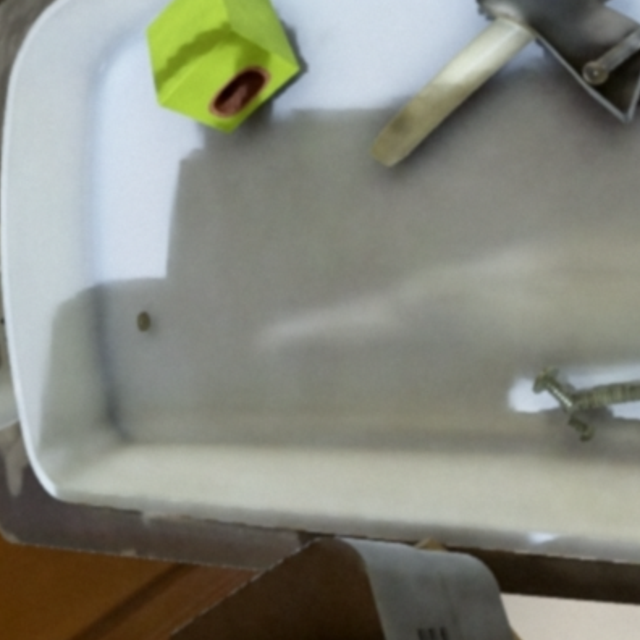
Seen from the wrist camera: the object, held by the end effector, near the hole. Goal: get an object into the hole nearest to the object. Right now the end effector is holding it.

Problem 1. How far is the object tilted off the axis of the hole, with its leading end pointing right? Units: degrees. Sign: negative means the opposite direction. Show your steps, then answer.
Leading end at (419, 544)
10 mm back along its center line: (448, 584)
If it were straight, that would be at (441, 591)
The difference has a component of 8.5 px right
At about 5.08 px/mm, that's 8.5 / 5.08 = 1.7 mm
Its tail end leans asin(1.7 / 10) = 10° that way, so its leading end points left
=> -10

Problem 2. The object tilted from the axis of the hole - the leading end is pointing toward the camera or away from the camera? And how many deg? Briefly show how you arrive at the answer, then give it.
If it were straight, the object would be seen about 89° from end-on
It's seen about 103° from end-on
Its tail end leans 103 - 89 = 14° away from the camera, so its leading end points toward the camera
=> toward, 14 degrees

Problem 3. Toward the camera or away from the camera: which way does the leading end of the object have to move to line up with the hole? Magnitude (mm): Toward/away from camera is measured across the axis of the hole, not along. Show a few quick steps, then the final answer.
Leading end at (419, 544), hole at (239, 92)
Gap along the axis ≈ 124.5 mm
Pushed straight in, it lands at (241, 101)
Its miss has a component of 9.5 px away from the camera
Scale that way ≈ 2.61 px/mm
Offset = 9.5 / 2.61 = 3.6 mm
=> toward, 3.6 mm

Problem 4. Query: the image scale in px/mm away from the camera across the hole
2.6

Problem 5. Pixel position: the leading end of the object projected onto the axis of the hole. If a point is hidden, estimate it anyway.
(419, 544)
